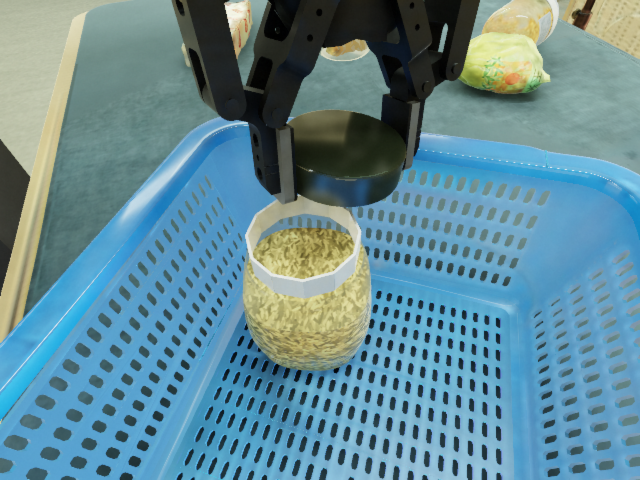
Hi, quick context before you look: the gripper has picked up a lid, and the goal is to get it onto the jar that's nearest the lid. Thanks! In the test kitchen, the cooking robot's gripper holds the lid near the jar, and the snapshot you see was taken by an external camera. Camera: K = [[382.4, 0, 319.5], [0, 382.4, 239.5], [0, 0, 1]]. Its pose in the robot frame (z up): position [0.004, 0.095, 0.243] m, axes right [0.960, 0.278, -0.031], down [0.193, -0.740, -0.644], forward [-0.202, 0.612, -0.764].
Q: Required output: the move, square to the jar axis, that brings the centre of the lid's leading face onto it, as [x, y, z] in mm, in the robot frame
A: [-8.4, -39.3, 0.0]
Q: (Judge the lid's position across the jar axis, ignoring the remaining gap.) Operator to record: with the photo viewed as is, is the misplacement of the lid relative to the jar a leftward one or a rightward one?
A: Rightward
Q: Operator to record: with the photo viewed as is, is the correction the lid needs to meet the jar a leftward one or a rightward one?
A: Leftward
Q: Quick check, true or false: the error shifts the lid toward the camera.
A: False
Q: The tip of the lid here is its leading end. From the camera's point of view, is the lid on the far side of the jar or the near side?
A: The far side
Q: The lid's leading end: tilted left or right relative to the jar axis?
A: left
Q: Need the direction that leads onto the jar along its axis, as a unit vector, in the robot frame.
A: [0.00, 0.00, -1.00]
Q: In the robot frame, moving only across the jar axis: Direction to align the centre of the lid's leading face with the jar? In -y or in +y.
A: -y
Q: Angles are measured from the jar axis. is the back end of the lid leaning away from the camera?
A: yes
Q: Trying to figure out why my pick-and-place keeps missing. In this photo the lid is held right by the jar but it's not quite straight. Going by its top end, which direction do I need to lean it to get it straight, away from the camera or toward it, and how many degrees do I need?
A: Toward the camera, 4°
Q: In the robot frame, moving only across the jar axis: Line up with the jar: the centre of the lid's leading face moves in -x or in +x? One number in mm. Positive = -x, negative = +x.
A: 8.4
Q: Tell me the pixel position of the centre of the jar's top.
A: [303, 233]
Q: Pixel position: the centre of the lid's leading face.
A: [339, 168]
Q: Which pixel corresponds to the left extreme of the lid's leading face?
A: [278, 165]
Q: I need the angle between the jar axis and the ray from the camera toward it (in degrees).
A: 41°
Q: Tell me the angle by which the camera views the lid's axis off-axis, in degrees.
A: 55°
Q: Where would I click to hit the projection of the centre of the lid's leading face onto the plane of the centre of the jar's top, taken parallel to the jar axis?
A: [338, 184]
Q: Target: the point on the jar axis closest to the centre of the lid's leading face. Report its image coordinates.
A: [301, 217]
